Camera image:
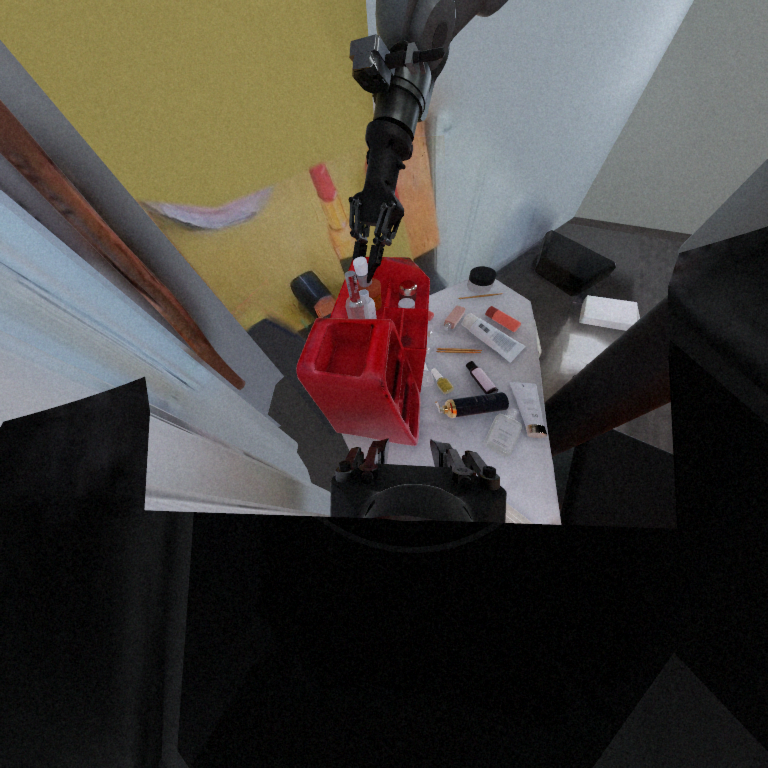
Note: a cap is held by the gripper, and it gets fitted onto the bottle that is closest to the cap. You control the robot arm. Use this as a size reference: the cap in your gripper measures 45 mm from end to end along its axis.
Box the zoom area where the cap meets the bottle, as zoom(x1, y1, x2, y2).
zoom(320, 240, 420, 340)
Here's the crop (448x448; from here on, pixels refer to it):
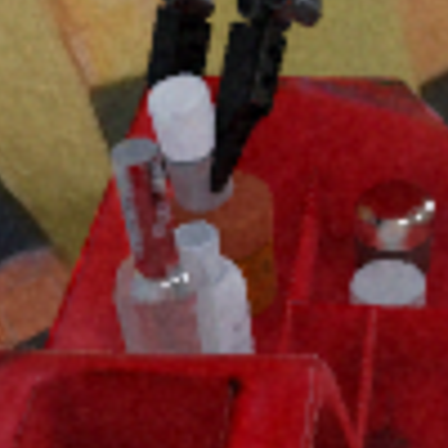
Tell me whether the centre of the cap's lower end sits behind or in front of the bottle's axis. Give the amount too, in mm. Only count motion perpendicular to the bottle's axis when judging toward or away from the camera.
Can't tell exactly from this view: somewhere between 0 mm and 14 mm behind. A closer look or another angle would help.
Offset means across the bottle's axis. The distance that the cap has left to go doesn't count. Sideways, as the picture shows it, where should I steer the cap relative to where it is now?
Further left
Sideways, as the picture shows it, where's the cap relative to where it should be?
Too far right
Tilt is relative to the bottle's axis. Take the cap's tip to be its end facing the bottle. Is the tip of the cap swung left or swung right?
It's swung right.
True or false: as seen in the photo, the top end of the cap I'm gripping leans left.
True
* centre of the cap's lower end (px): (205, 193)
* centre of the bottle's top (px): (194, 235)
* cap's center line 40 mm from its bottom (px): (179, 104)
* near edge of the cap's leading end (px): (208, 212)
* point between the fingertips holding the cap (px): (191, 188)
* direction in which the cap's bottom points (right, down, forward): [0.18, 0.47, 0.86]
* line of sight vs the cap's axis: 55°
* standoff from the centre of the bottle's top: 16 mm
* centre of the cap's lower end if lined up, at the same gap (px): (189, 202)
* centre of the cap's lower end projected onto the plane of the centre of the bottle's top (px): (210, 226)
